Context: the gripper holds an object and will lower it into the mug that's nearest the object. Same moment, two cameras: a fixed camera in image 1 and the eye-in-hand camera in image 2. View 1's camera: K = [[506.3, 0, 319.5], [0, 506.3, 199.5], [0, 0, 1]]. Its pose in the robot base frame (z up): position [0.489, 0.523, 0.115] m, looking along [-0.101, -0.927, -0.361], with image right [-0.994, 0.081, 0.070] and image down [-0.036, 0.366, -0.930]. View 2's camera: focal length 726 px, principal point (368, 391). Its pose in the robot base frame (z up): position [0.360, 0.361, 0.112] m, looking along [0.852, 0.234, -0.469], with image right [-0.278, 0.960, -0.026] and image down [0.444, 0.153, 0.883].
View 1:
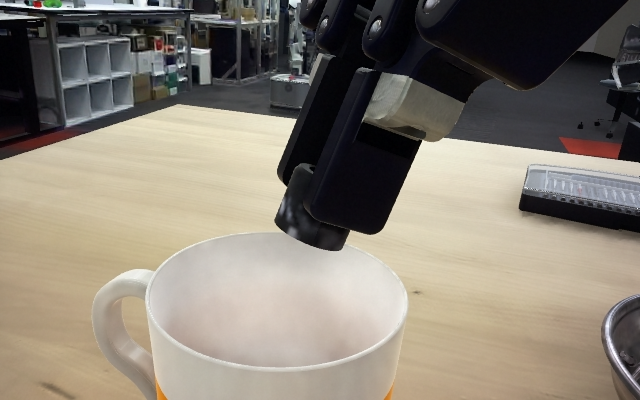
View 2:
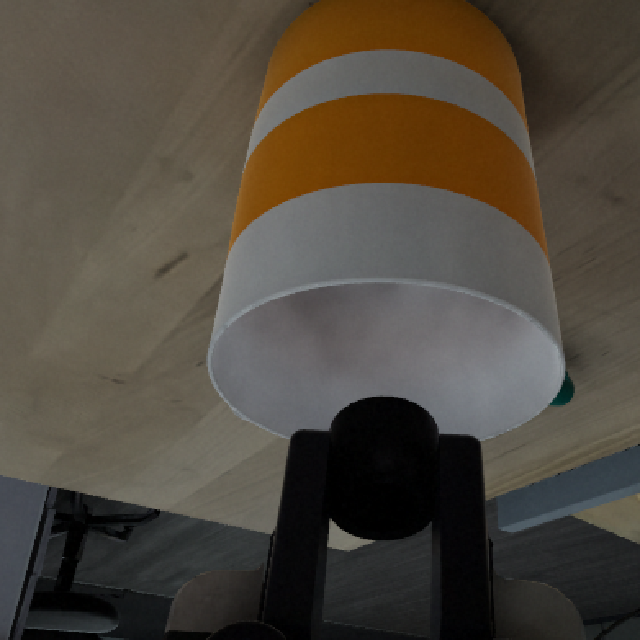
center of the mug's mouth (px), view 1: (280, 285)
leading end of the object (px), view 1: (308, 233)
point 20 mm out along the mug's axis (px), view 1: (283, 220)
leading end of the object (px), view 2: (383, 436)
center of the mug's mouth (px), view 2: (384, 383)
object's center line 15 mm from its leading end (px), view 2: (381, 498)
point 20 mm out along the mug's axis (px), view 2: (383, 474)
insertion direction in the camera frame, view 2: [0.03, -0.88, 0.47]
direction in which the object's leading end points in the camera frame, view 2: [0.04, -0.67, 0.74]
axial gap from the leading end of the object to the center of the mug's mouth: 15.3 mm
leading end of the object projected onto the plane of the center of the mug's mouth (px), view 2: (384, 364)
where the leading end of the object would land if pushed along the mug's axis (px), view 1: (305, 281)
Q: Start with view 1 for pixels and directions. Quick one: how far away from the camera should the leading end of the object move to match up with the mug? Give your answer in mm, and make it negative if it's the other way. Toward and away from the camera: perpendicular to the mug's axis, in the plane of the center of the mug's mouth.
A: -2.6
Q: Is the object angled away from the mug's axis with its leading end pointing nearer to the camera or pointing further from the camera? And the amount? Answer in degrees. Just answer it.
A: nearer, 8°
